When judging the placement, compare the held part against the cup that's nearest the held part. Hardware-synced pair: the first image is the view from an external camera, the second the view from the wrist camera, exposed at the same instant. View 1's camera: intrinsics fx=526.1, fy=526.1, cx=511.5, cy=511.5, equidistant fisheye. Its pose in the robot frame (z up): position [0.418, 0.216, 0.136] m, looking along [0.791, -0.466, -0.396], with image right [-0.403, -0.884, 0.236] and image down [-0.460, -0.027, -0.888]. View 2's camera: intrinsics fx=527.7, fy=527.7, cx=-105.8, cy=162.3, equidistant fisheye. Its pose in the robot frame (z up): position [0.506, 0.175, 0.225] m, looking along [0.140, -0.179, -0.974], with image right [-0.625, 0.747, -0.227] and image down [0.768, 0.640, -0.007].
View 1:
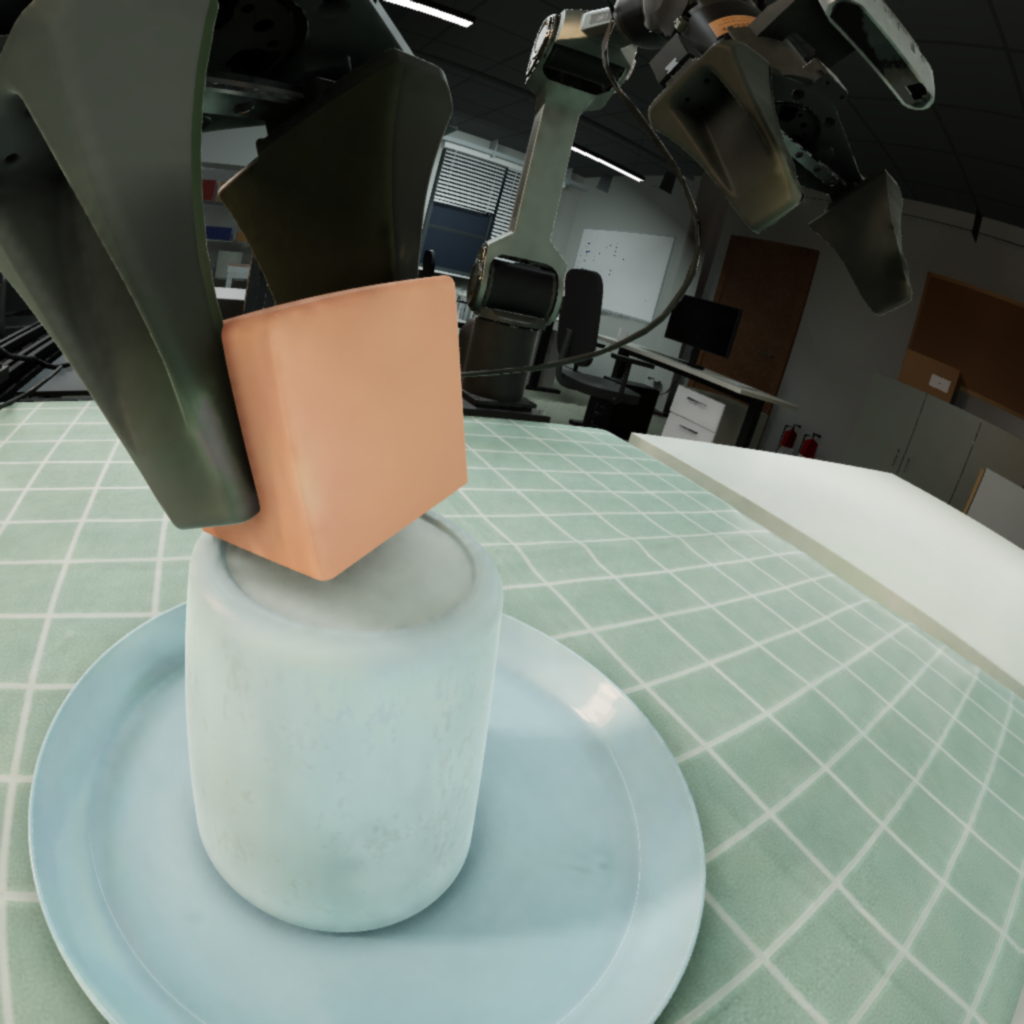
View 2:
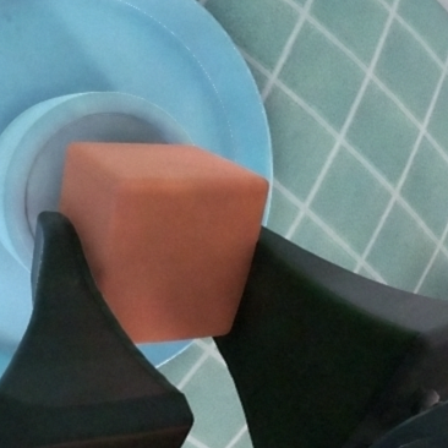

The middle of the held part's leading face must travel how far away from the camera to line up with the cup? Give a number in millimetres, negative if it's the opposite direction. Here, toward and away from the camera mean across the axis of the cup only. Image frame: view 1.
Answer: 0
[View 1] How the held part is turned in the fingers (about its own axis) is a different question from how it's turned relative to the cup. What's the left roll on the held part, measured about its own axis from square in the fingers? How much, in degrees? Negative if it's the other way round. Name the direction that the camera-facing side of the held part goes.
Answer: 5
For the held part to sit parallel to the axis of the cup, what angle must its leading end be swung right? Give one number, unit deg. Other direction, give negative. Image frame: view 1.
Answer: -17
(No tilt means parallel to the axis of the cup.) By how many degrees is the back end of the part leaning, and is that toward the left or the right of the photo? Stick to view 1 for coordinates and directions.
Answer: 17°, toward the left.
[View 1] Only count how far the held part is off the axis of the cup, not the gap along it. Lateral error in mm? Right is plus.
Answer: -4 mm
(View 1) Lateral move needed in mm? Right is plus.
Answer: 4 mm
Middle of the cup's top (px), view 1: (349, 552)
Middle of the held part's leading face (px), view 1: (333, 503)
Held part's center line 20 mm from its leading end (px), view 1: (311, 386)
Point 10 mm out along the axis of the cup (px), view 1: (354, 501)
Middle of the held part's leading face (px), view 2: (125, 213)
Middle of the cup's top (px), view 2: (109, 199)
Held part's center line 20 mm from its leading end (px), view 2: (156, 244)
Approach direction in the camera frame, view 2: [0.23, 0.01, 0.97]
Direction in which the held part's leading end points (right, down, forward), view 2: [0.06, -0.24, 0.97]
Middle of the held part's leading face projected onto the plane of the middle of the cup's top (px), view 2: (118, 210)
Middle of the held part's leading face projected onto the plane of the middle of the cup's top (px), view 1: (328, 550)
